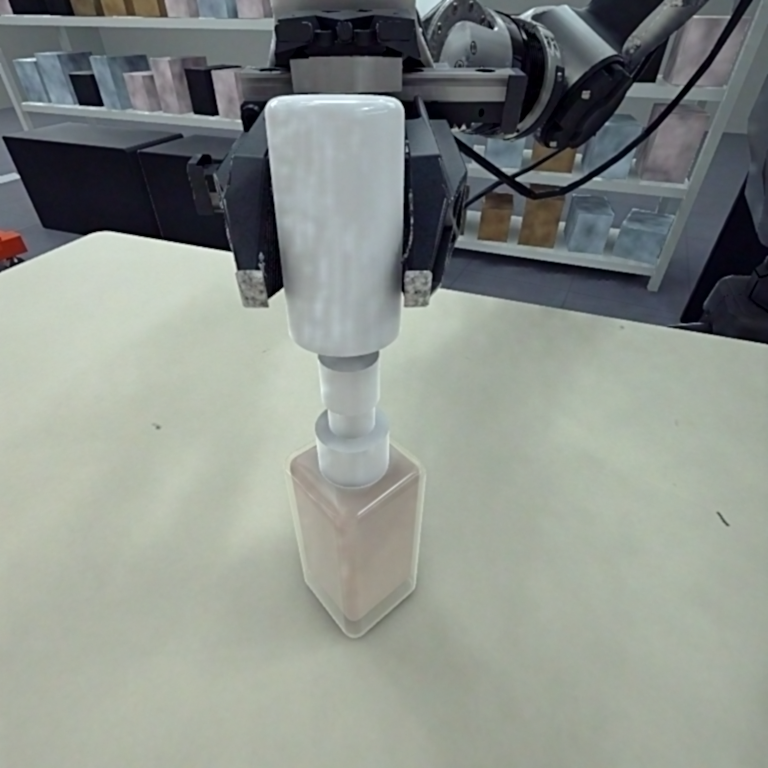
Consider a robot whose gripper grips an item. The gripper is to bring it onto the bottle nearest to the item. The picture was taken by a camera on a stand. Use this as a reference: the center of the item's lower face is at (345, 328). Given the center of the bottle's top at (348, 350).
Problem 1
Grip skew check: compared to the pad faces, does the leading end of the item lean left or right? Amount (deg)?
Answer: left, 1°
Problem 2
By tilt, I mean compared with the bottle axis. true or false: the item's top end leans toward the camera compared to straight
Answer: false
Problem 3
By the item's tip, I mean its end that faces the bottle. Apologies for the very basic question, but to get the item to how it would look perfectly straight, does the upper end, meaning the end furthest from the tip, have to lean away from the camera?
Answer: No
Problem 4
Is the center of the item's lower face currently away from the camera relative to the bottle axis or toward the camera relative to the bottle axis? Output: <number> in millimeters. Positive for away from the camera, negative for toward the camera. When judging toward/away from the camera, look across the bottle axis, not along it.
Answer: -3
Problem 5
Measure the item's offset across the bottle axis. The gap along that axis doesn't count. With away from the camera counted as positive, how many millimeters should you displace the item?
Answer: 3 mm
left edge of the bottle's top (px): (317, 352)
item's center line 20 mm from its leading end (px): (341, 235)
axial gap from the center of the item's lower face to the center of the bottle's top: 8 mm
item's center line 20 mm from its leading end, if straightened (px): (340, 238)
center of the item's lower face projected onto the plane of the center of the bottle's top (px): (347, 358)
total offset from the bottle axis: 3 mm
